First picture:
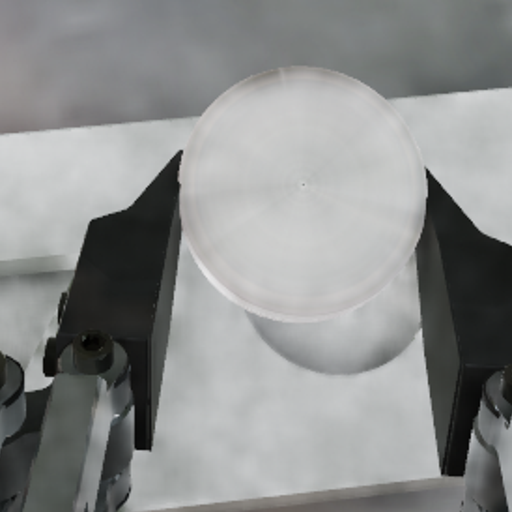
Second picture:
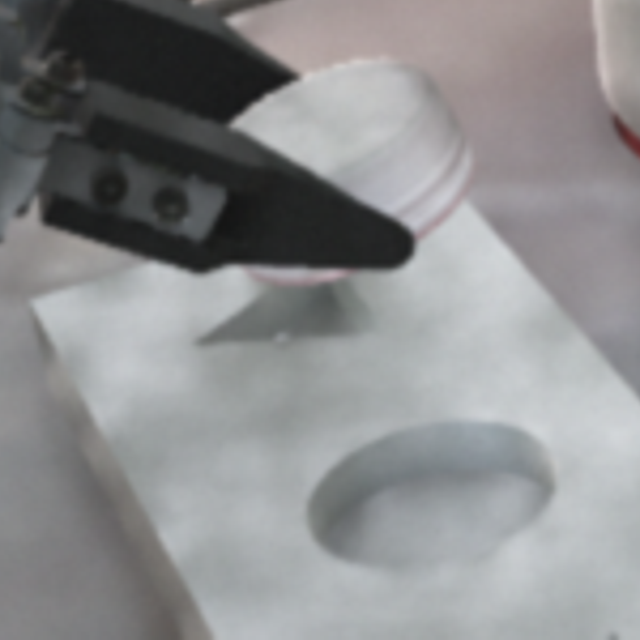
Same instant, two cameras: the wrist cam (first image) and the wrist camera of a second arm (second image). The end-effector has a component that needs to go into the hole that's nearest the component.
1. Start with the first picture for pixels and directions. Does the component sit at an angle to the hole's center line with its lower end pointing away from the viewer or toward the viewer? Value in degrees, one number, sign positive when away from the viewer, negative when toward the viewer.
13

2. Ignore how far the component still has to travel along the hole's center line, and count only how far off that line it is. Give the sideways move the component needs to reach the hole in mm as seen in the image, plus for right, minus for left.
+11 mm

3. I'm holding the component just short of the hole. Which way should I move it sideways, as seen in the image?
Right.

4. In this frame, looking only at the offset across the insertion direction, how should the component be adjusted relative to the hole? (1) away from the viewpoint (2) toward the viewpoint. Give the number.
1

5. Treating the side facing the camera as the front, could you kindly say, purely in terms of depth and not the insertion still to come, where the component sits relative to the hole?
In front of it
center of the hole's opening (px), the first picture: [334, 274]
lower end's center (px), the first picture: [297, 200]
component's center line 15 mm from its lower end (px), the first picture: [301, 188]
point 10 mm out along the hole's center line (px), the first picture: [339, 260]
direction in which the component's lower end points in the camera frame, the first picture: [0.03, 0.30, 0.95]
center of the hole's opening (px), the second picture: [433, 492]
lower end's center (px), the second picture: [358, 209]
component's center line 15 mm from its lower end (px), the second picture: [324, 139]
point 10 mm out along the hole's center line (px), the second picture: [425, 445]
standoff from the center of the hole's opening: 5.2 cm
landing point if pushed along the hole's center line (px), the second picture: [402, 459]
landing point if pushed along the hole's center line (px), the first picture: [278, 285]
